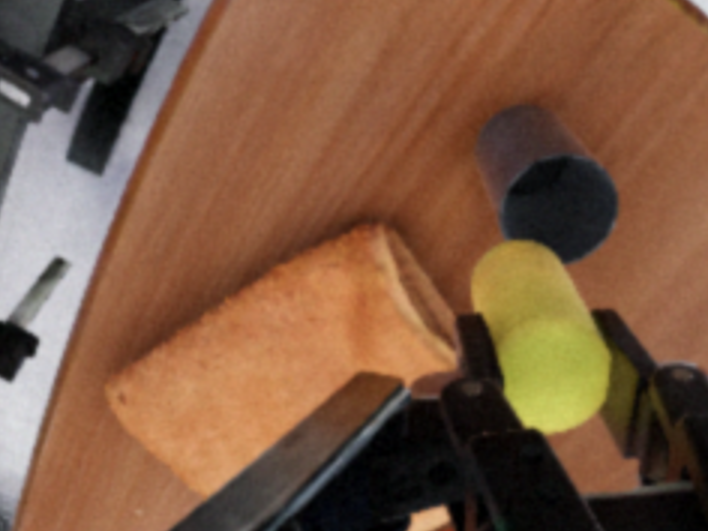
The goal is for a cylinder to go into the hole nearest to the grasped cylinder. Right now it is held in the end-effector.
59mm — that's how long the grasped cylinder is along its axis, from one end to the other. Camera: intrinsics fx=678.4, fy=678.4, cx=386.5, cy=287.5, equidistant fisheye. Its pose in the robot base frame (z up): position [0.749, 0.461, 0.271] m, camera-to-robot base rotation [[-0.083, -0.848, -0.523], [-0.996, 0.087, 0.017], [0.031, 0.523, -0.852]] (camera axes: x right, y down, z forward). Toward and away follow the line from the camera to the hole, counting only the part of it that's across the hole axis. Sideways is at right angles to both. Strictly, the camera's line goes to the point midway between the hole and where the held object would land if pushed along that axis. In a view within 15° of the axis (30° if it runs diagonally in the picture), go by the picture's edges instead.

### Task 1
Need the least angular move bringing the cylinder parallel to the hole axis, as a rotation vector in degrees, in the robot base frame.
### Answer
[4, -10, 0]
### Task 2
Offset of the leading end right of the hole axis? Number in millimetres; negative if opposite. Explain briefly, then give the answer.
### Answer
Leading end at (518, 285), hole at (560, 212)
Gap along the axis ≈ 34.4 mm
Pushed straight in, it lands at (499, 234)
Its miss has a component of 64.4 px left
Scale that way ≈ 2.84 px/mm
Offset = 64.4 / 2.84 = 22.7 mm
Final answer: -22.7
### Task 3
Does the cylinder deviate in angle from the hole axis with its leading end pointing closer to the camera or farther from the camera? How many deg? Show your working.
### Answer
Leading end at (518, 285)
50 mm back along its center line: (545, 361)
If it were straight, that would be at (556, 390)
The difference has a component of 29.2 px closer to the camera
At about 3.06 px/mm, that's 29.2 / 3.06 = 9.5 mm
Its back end leans asin(9.5 / 50) = 11° that way, so its leading end points farther from the camera
Final answer: Farther, 11 degrees
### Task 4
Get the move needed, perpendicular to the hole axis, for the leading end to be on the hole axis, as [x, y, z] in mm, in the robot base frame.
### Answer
[6.7, -21.8, 0.0]
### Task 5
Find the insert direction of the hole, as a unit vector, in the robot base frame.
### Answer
[0.00, 0.00, -1.00]
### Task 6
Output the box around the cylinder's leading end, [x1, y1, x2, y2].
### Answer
[470, 239, 565, 329]
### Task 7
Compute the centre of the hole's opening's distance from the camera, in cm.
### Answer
24.0 cm
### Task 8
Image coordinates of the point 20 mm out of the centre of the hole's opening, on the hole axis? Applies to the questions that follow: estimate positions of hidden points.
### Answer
(575, 238)
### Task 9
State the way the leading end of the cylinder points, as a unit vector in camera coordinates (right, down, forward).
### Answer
[0.05, -0.37, 0.93]
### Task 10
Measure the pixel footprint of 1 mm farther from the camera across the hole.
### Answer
2.5
